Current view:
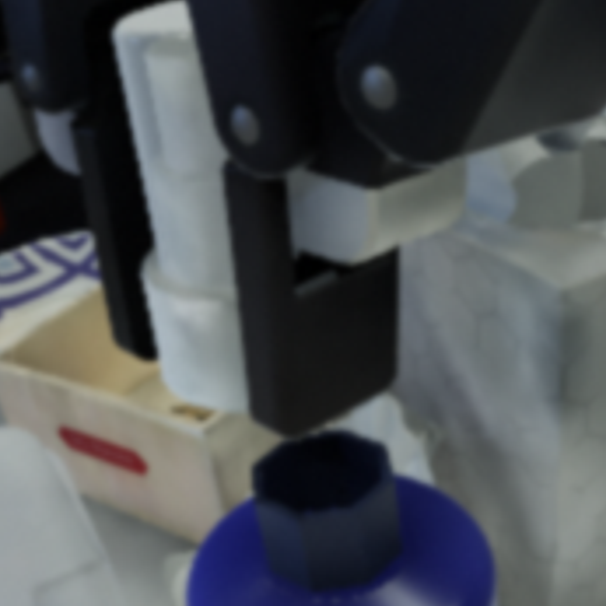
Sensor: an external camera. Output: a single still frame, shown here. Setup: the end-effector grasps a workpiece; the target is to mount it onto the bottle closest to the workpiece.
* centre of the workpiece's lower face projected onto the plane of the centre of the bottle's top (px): [277, 447]

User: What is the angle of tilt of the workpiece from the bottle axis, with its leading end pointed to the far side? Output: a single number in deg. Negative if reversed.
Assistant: 2

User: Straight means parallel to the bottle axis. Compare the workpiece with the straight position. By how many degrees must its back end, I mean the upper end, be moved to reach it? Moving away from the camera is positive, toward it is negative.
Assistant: +2°

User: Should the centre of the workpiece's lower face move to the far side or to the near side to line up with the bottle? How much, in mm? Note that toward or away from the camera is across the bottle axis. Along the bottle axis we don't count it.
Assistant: 8.1 mm to the near side

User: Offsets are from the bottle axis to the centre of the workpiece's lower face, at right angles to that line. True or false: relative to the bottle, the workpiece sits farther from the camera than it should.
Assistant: True
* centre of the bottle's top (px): [321, 471]

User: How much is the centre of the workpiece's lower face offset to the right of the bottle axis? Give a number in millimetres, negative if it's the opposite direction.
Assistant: -5.7
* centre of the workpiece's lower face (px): [257, 357]
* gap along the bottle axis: 16.4 mm
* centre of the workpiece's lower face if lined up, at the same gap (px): [304, 378]
